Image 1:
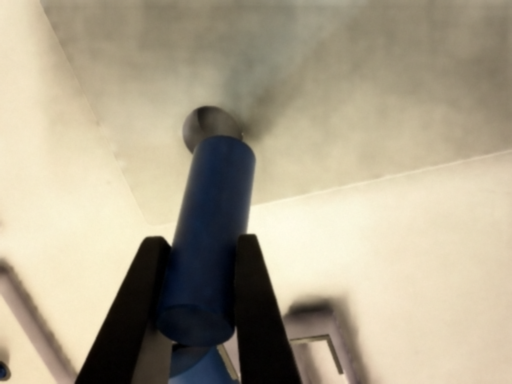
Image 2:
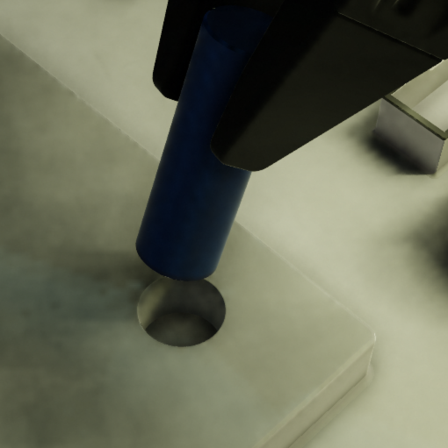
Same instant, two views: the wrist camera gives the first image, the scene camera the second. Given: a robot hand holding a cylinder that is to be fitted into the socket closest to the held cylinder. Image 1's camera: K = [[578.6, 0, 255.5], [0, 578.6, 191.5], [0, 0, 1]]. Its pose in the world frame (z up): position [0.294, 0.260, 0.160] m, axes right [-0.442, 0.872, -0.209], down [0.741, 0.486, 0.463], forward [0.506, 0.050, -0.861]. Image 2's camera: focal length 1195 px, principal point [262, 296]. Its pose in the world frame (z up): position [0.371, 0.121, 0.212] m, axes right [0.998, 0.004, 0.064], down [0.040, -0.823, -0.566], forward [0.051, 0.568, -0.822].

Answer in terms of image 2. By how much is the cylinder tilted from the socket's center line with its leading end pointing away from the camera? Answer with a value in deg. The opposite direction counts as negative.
-14
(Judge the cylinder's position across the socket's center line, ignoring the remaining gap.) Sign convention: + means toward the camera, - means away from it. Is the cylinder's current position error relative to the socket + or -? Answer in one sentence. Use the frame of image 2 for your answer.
The error is -.
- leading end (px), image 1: [224, 157]
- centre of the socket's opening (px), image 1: [212, 135]
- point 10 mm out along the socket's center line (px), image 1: [201, 150]
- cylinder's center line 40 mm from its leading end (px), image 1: [201, 289]
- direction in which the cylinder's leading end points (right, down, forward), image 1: [0.09, -0.73, 0.68]
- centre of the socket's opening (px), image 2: [181, 309]
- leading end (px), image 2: [176, 254]
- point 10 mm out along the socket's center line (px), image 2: [182, 279]
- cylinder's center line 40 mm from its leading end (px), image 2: [235, 76]
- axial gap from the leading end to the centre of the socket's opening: 9.6 mm
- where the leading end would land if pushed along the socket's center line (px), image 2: [176, 283]
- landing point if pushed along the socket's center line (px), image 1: [233, 143]
